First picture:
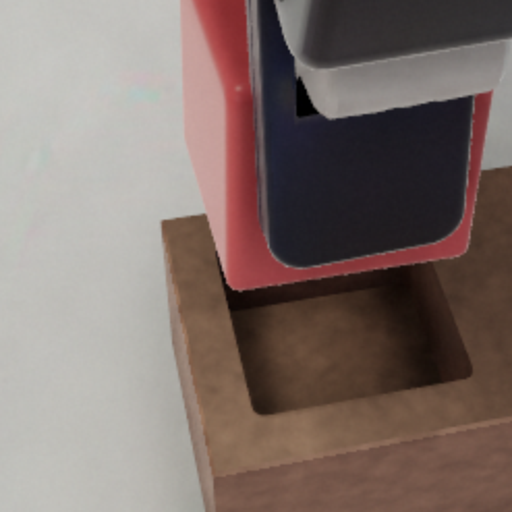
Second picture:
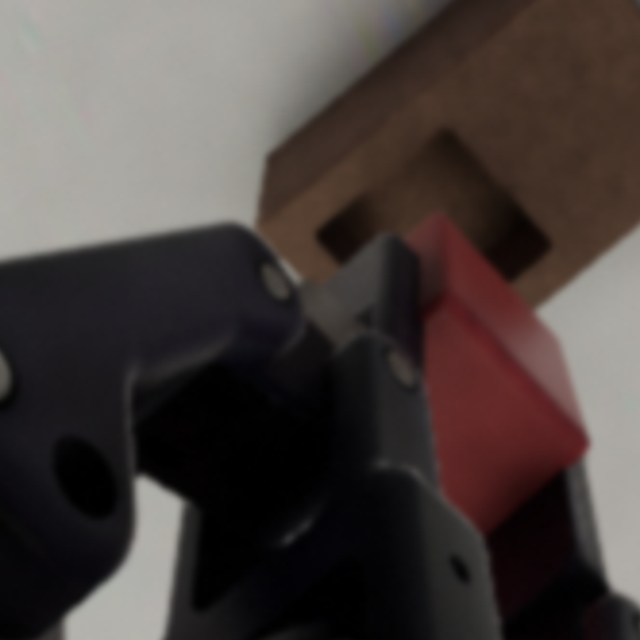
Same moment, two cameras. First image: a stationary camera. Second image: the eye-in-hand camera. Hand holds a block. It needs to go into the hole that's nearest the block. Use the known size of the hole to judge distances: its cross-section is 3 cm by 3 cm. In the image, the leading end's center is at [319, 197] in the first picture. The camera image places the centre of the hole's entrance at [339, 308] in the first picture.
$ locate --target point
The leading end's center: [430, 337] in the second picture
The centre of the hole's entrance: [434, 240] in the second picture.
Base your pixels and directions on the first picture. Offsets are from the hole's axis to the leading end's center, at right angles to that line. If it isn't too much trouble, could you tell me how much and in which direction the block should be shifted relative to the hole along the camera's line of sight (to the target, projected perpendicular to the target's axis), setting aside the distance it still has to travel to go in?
2 mm away from the camera
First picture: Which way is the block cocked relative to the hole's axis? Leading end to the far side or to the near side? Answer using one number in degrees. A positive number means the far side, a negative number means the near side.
-5
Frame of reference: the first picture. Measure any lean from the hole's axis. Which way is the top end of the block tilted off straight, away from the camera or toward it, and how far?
Away from the camera, 5 degrees
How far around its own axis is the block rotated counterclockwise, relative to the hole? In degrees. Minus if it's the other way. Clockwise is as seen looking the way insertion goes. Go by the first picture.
2
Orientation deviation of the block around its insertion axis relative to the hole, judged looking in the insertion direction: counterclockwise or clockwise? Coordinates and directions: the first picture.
counterclockwise
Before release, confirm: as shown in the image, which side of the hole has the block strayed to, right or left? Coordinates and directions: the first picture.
Left
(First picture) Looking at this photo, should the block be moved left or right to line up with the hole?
It should be moved right.
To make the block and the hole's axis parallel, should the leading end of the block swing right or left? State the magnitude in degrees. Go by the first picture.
right, 1 degree
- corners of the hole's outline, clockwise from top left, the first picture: [213, 246], [413, 214], [476, 377], [254, 417]
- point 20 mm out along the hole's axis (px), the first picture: [344, 210]
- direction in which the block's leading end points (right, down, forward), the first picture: [-0.04, 0.75, 0.66]
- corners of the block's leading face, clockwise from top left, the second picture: [294, 333], [438, 204], [563, 341], [422, 468]
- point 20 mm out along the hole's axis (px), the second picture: [442, 304]
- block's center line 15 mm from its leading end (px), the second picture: [434, 388]
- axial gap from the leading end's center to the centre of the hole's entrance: 24 mm
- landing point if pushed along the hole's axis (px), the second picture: [421, 257]
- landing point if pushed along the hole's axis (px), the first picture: [315, 317]
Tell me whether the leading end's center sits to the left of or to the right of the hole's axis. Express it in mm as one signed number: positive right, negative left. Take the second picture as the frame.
-3
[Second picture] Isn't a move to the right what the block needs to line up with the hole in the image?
Yes
